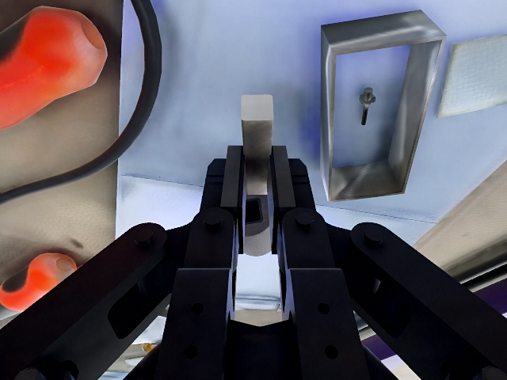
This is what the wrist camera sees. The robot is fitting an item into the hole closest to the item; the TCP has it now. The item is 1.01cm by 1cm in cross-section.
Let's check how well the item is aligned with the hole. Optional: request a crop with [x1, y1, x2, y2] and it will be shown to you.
[200, 130, 320, 250]
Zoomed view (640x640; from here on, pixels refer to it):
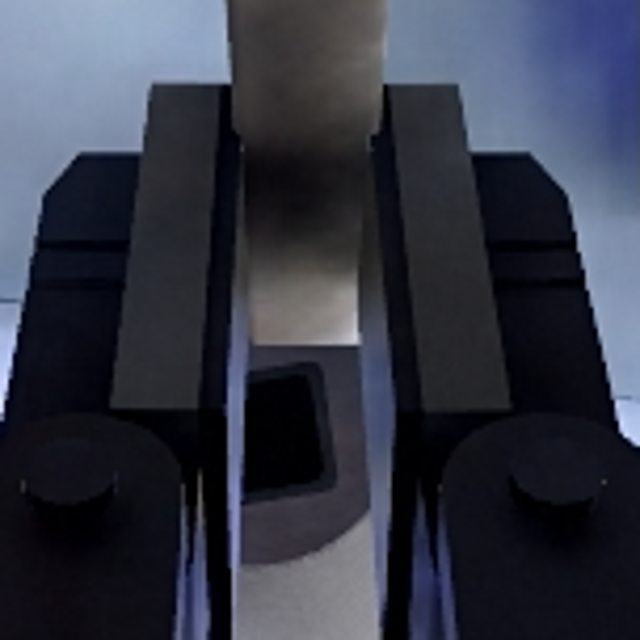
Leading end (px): (306,291)
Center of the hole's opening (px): (259,434)
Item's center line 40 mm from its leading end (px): (305,20)
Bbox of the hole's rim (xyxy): [197, 373, 324, 497]
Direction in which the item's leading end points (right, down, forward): [0.01, 0.43, 0.90]
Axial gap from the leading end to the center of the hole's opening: 25 mm
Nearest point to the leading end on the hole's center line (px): (218,318)
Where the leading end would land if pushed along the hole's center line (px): (336,410)

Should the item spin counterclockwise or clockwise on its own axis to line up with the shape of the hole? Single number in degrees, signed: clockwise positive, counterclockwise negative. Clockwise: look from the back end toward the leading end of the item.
-6.2

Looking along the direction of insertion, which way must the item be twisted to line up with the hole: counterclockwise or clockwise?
counterclockwise

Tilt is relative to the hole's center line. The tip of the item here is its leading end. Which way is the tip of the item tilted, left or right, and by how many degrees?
Left, 6.1 degrees

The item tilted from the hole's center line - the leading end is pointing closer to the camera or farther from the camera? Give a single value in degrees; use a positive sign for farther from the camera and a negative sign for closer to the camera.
3.0

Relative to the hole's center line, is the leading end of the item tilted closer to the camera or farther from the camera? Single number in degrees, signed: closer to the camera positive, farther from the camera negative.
-3.0

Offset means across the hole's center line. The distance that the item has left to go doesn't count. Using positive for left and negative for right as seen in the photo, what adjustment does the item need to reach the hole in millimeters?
+8 mm

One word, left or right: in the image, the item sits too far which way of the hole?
right
